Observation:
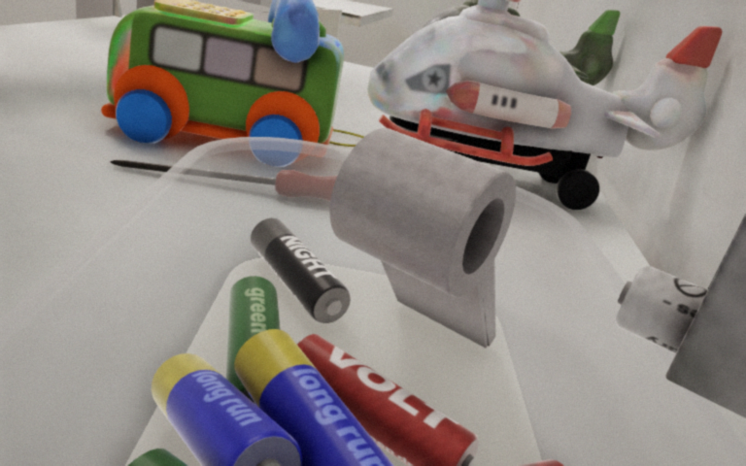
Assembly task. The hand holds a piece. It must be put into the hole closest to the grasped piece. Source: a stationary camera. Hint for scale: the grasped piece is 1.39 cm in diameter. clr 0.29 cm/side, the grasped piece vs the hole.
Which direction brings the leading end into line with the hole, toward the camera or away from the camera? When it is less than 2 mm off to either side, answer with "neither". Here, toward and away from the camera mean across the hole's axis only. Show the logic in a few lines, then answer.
Leading end at [622, 291], hole at [484, 236]
Gap along the axis ≈ 33.7 mm
Pushed straight in, it lands at [478, 229]
Its miss has a component of 8.2 px toward the camera
Scale that way ≈ 1.38 px/mm
Offset = 8.2 / 1.38 = 5.9 mm
=> away

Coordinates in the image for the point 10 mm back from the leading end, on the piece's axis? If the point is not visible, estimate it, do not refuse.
[672, 314]

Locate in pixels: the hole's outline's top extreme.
[501, 198]

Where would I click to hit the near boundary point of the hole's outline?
[471, 231]

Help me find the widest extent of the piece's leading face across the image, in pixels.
62 px

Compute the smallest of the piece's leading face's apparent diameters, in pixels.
6 px

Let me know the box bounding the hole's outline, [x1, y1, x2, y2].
[462, 198, 504, 274]

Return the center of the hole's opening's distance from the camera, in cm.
14.6 cm

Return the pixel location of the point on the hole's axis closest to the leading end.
[623, 297]
